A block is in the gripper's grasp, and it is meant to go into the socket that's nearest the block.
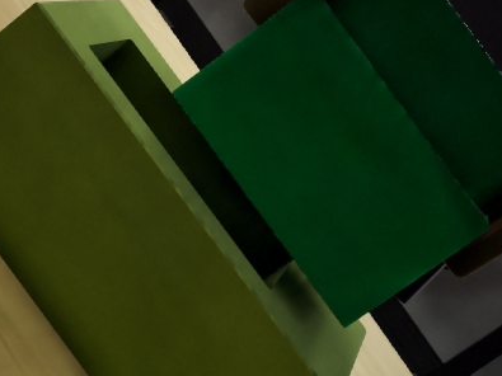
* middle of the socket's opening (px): [196, 157]
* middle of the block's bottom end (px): [267, 199]
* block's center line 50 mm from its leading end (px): [450, 68]
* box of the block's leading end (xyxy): [170, 83, 354, 329]
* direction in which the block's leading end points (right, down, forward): [-0.78, 0.58, 0.21]
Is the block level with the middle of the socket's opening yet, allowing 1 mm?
no
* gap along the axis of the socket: 7 mm
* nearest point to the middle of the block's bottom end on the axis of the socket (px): [221, 137]
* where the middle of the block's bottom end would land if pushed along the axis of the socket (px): [241, 218]
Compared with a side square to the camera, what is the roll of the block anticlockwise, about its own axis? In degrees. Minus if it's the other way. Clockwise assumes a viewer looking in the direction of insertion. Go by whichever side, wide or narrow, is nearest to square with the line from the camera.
2
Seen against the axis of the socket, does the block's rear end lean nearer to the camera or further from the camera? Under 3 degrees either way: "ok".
ok
